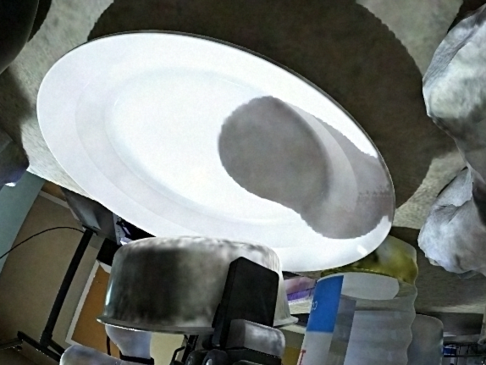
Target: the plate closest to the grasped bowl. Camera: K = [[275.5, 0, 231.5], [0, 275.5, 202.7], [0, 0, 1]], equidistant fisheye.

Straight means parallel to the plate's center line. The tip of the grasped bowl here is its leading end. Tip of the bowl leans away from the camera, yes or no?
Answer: No
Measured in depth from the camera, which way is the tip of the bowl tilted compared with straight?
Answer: Toward the camera
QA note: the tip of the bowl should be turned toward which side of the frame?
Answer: Right
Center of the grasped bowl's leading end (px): (196, 250)
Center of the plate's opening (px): (195, 203)
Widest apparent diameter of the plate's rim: 370 px
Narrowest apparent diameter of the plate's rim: 195 px
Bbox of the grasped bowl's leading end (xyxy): [122, 232, 270, 261]
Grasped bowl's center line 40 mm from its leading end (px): (196, 319)
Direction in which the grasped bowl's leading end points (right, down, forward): [-0.02, -0.94, 0.34]
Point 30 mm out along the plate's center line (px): (177, 247)
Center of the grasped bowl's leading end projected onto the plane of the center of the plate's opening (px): (211, 208)
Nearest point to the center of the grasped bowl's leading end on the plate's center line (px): (178, 245)
